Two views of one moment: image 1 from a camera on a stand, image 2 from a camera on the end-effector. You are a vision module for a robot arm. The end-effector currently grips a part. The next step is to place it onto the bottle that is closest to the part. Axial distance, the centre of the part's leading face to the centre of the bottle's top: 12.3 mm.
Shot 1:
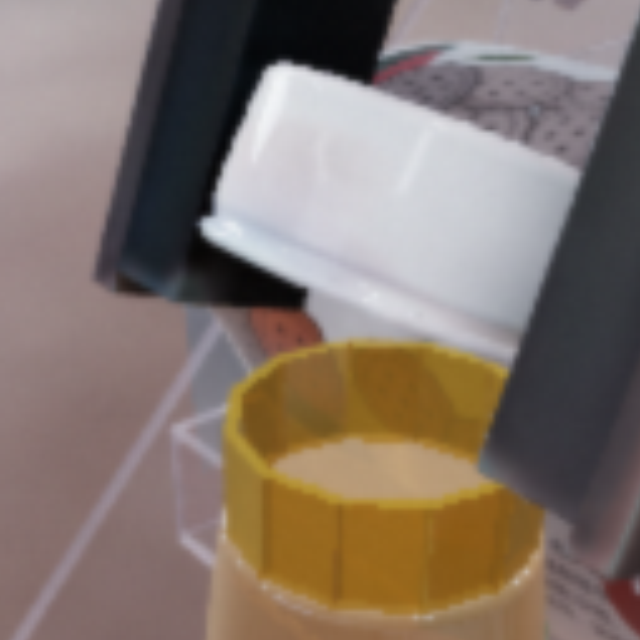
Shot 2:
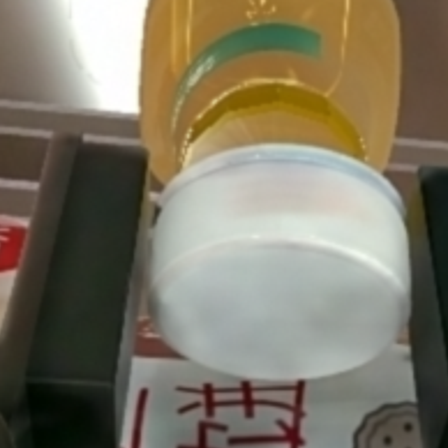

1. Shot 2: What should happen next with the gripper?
Swing the part's rear end 3.1 degrees right and 29.9 degrees towards the camera, pivoting on its leading end. Then push it straight on.
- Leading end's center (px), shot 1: (385, 304)
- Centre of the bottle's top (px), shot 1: (385, 415)
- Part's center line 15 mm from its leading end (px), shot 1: (450, 155)
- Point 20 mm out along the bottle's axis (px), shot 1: (397, 232)
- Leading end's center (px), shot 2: (280, 225)
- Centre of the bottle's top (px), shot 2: (274, 197)
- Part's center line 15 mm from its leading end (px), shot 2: (279, 307)
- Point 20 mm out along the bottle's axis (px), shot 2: (276, 246)
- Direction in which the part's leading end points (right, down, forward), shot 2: [0.01, -0.76, 0.65]
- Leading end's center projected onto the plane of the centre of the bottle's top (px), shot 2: (278, 196)
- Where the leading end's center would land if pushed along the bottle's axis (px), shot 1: (379, 413)
